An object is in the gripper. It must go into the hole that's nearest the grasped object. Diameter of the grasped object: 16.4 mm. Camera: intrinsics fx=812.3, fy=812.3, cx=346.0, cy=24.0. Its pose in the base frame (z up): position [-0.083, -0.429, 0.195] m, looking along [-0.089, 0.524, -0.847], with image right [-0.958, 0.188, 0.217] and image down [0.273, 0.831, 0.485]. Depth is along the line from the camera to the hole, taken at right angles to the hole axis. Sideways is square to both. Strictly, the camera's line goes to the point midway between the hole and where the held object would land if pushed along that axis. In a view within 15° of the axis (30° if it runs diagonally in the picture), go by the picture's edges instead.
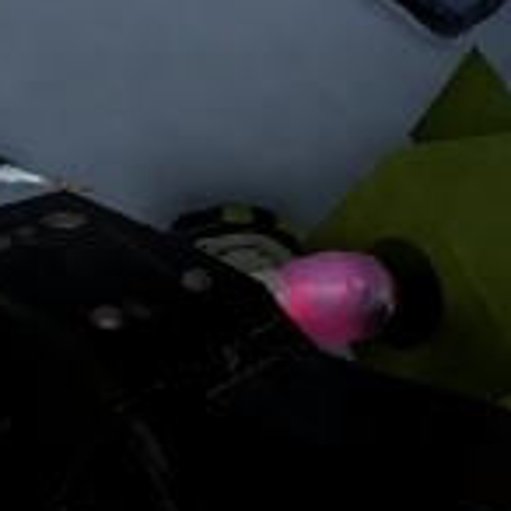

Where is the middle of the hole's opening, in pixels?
(398, 293)
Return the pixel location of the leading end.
(385, 293)
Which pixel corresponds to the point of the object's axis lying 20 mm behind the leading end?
(301, 298)
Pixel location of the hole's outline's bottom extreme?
(416, 351)
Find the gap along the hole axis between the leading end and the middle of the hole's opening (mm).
3.2 mm
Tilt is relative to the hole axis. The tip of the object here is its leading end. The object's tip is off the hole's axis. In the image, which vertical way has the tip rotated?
Down
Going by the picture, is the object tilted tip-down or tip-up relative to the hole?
tip-down
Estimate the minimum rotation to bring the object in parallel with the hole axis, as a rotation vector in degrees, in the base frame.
[-7, -9, 1]
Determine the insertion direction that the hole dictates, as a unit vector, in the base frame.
[-0.72, 0.53, -0.45]
